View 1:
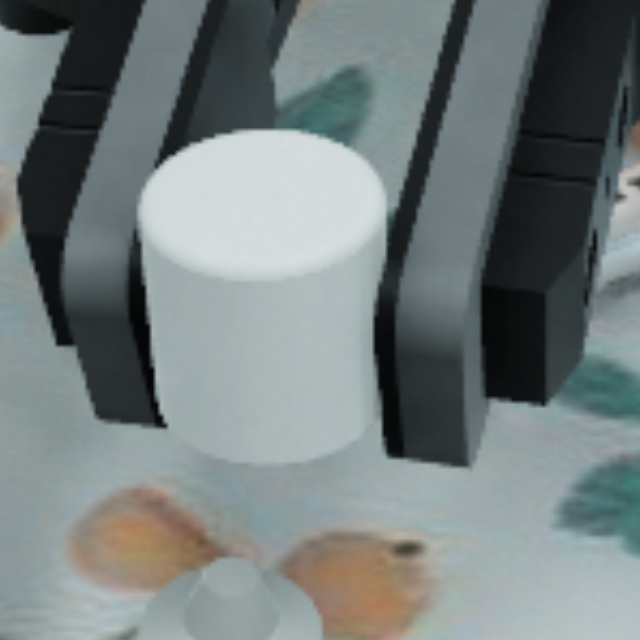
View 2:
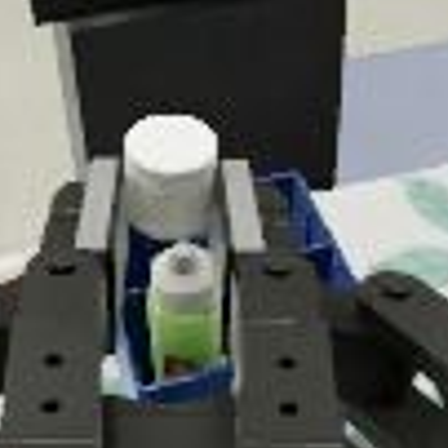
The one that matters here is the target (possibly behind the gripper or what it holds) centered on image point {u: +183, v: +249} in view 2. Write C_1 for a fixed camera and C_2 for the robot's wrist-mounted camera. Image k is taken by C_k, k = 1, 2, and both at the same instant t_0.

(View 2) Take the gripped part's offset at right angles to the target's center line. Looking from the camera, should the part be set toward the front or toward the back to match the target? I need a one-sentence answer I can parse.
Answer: It should be set toward the back.

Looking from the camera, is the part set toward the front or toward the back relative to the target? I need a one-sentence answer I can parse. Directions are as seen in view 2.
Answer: It is set toward the front.

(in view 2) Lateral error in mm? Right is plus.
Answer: -2 mm

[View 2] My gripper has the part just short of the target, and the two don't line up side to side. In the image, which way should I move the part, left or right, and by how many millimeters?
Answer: Right, 2 mm

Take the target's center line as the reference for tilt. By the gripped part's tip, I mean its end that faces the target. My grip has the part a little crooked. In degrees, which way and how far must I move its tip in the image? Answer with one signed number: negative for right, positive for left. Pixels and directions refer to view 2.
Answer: -4.0°
